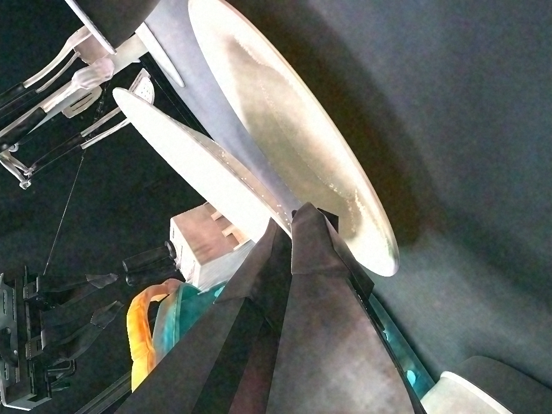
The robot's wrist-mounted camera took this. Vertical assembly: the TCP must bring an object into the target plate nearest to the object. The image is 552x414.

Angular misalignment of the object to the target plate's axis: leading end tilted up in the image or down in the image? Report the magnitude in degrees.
Up, 10°

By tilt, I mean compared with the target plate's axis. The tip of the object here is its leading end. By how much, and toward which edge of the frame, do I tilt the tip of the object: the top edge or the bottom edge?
10° toward the bottom edge

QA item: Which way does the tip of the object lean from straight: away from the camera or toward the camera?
The tip leans 8° away from the camera.

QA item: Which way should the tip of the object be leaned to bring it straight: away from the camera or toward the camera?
The tip should be leaned 8° toward the camera.

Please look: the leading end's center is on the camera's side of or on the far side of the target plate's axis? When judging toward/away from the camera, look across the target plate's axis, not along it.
Far side
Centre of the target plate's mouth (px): (285, 150)
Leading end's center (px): (237, 179)
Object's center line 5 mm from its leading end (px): (228, 189)
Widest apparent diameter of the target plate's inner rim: 315 px
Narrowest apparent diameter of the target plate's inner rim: 63 px
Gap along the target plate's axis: 1.66 cm
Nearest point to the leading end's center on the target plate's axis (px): (242, 181)
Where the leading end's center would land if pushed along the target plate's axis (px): (273, 153)
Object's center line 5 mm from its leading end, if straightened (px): (227, 187)
